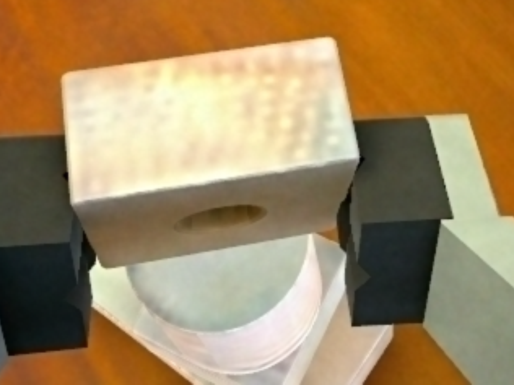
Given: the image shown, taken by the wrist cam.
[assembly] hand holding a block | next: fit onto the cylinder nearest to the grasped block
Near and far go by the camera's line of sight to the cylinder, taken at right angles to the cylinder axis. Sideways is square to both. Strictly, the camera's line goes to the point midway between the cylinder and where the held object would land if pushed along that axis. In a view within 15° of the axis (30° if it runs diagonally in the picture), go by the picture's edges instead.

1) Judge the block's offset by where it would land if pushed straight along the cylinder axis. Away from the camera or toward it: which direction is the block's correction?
Away from the camera.
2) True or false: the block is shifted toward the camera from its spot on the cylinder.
True
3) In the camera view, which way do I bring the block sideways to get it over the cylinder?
To the left
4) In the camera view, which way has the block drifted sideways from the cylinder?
To the right
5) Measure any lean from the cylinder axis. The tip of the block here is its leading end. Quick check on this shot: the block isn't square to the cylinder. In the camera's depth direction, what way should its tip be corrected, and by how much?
Toward the camera, 7°
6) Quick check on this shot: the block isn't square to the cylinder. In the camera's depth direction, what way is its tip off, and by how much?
Away from the camera, 7°
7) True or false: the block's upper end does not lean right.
false
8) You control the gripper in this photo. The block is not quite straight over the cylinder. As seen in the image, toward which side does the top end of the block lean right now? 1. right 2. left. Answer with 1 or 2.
1
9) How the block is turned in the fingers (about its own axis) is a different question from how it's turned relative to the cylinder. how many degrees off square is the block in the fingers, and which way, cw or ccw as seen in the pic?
6° ccw
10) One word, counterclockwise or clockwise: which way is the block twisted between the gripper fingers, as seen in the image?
counterclockwise
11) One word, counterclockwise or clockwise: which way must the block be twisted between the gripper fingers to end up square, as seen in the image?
clockwise
